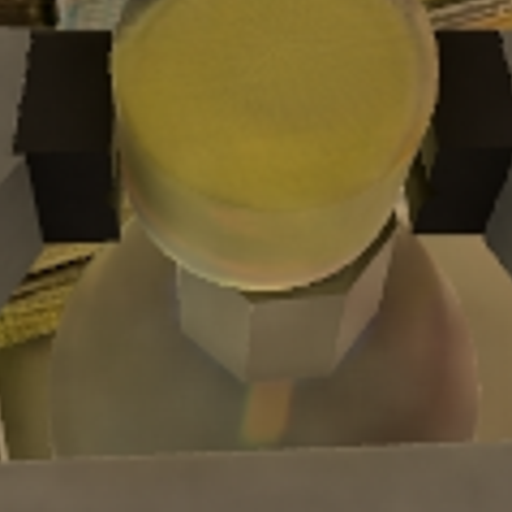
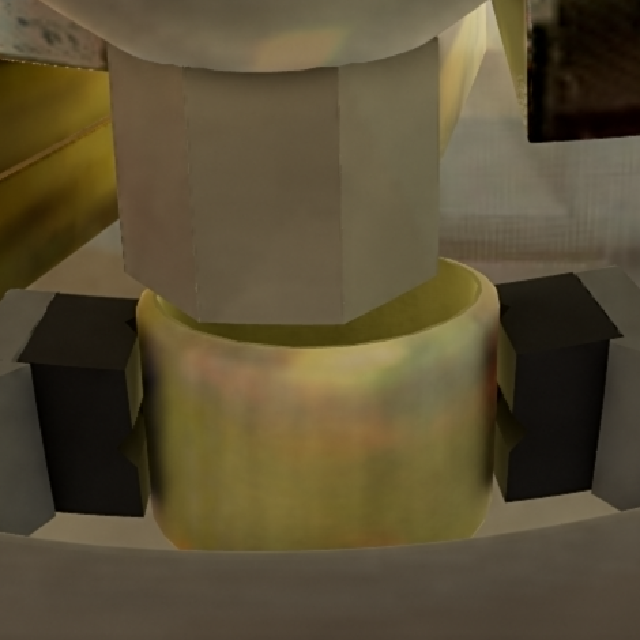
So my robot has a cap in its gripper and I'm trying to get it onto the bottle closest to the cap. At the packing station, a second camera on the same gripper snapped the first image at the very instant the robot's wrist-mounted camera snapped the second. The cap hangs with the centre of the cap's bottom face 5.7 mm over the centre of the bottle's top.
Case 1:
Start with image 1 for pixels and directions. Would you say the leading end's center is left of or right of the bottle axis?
left
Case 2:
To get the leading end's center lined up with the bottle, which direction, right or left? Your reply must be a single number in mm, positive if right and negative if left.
+3
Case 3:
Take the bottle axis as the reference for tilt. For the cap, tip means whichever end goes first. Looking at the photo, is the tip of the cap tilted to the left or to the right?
To the left.
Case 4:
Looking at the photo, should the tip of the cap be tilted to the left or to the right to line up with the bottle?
To the right.
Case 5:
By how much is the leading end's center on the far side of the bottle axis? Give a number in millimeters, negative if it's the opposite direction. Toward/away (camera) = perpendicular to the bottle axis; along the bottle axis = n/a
+2
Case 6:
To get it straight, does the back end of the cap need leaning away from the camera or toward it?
Away from the camera
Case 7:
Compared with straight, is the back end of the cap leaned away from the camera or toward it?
Toward the camera
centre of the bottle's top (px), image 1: [284, 196]
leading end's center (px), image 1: [262, 149]
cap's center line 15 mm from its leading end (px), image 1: [270, 91]
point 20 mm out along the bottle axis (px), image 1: [296, 93]
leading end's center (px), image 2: [317, 289]
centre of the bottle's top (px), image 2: [284, 251]
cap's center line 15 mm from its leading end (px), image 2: [320, 424]
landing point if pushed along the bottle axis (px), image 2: [315, 237]
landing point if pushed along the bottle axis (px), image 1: [260, 177]
